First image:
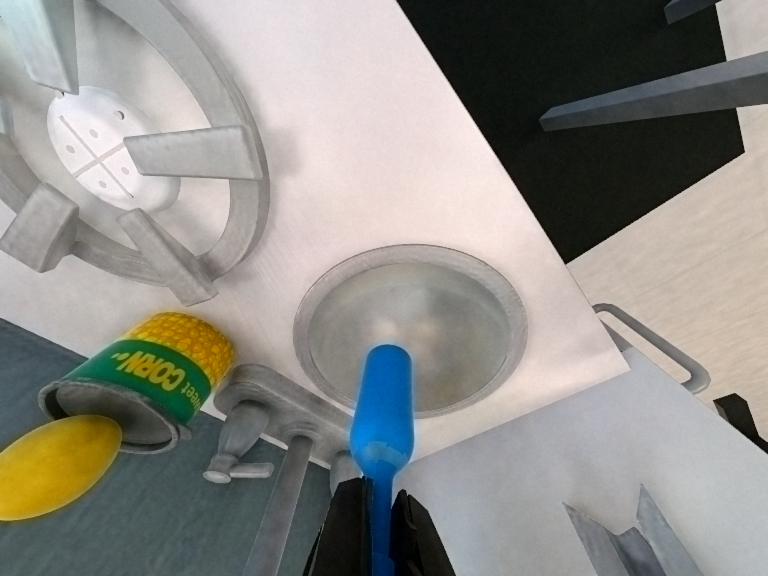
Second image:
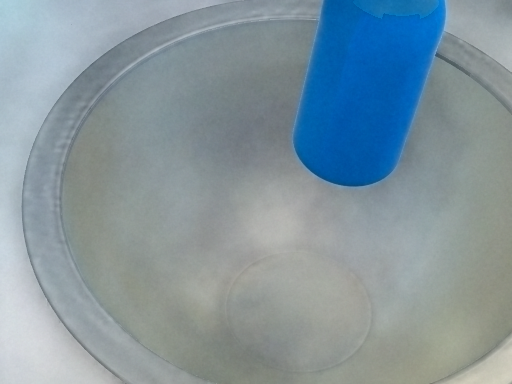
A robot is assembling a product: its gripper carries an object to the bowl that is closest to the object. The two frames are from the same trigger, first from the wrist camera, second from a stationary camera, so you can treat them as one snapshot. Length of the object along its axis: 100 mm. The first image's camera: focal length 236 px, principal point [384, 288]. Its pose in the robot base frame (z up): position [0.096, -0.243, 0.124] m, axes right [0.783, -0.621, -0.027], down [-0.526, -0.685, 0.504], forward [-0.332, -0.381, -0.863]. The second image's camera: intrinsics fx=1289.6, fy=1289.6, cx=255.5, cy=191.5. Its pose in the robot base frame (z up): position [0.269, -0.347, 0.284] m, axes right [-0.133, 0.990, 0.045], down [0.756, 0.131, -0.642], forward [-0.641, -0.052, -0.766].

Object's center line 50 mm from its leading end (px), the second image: [381, 21]

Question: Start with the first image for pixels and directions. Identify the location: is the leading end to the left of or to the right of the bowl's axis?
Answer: Left

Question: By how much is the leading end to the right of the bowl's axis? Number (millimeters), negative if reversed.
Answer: -13.2
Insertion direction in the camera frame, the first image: [0.03, -0.50, 0.86]
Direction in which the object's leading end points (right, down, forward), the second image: [-0.13, 0.63, 0.77]
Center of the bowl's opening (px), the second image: [309, 186]

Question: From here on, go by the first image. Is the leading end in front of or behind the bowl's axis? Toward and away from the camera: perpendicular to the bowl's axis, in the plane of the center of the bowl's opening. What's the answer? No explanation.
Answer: In front

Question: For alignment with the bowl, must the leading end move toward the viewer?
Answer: No
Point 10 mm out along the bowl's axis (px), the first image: [408, 365]
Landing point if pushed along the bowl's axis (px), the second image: [342, 163]
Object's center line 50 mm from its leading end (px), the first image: [382, 431]
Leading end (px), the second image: [345, 148]
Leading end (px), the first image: [389, 360]
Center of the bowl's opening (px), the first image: [407, 354]

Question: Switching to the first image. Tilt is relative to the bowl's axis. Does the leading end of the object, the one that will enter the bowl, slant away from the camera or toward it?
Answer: away

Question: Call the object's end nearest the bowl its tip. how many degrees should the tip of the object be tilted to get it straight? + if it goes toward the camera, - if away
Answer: +4.2°

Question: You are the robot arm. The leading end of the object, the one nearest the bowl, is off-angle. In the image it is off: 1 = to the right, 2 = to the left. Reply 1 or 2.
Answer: 1

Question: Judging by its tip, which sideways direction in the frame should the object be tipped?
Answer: Left
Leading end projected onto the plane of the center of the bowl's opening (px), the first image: [389, 353]
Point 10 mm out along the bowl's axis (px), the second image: [312, 163]

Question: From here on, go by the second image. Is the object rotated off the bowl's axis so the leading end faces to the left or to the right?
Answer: Left

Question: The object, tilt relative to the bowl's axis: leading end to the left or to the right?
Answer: Left
